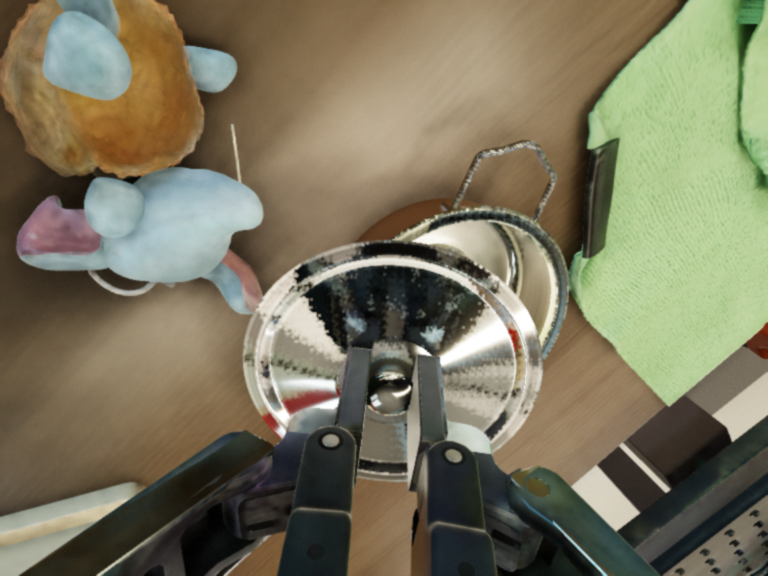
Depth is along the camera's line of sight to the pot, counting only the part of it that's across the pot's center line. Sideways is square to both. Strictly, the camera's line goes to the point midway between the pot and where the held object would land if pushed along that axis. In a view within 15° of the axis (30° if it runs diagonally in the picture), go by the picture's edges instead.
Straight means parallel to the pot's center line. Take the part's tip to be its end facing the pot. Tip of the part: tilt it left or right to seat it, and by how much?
Left by 18°
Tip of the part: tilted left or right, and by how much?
Right by 18°
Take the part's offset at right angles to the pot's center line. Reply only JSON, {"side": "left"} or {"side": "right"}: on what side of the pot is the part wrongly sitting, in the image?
{"side": "left"}
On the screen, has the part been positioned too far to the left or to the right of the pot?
It has been positioned too far to the left.
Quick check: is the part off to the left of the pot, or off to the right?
It's off to the left.
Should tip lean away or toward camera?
toward
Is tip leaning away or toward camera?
away
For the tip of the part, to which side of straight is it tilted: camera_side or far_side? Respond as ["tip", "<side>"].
["tip", "far_side"]
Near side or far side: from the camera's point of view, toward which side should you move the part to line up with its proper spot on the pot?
Far side
